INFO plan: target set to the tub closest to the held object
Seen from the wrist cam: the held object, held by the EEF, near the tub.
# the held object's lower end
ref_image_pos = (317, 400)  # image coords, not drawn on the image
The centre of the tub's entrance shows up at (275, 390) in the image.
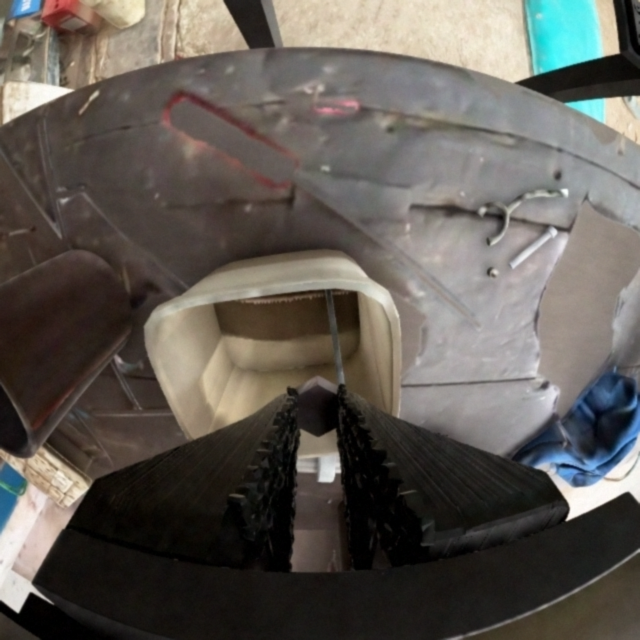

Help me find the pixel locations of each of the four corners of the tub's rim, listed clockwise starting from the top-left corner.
(138, 313), (390, 280), (390, 443), (201, 457)
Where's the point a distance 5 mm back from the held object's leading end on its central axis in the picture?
(317, 406)
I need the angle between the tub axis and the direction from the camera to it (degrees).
39.0°
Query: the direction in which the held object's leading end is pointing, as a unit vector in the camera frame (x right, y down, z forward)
[-0.02, -0.14, 0.99]
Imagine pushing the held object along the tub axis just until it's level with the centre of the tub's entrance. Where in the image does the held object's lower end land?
(316, 346)
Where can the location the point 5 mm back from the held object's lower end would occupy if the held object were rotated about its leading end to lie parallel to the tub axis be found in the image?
(317, 410)
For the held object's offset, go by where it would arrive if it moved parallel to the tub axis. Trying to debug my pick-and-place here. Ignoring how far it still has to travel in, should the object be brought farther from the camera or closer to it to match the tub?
Farther
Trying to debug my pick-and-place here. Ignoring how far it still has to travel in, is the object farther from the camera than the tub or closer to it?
Closer
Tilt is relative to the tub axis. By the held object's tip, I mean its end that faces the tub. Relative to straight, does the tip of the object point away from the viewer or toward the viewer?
away
